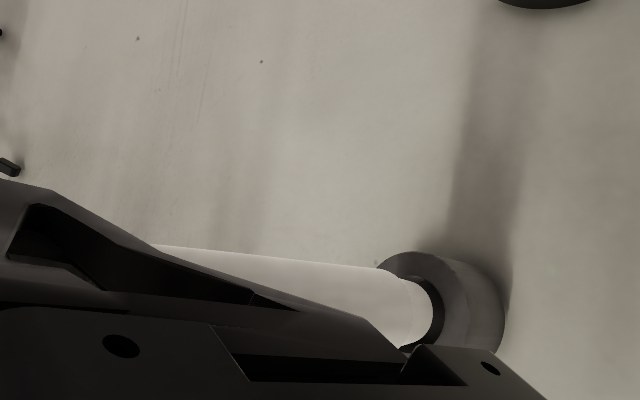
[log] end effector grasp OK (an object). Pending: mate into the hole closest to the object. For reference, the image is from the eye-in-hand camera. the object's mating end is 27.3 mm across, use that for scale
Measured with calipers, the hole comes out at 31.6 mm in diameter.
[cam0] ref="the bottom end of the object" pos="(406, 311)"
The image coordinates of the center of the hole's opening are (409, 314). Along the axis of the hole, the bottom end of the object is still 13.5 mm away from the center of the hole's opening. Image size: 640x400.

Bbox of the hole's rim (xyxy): [377, 275, 445, 353]
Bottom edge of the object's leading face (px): (404, 343)
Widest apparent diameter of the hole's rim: 78 px
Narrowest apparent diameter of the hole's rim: 67 px
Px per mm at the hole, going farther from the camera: 2.1
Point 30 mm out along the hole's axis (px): (370, 310)
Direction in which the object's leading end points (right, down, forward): [0.60, 0.13, 0.79]
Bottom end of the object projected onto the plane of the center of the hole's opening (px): (422, 313)

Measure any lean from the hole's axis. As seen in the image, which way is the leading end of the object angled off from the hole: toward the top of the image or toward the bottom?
top

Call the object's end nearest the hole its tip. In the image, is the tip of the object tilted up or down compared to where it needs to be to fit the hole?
up

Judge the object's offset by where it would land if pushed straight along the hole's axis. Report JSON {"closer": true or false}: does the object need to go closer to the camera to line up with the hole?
{"closer": false}
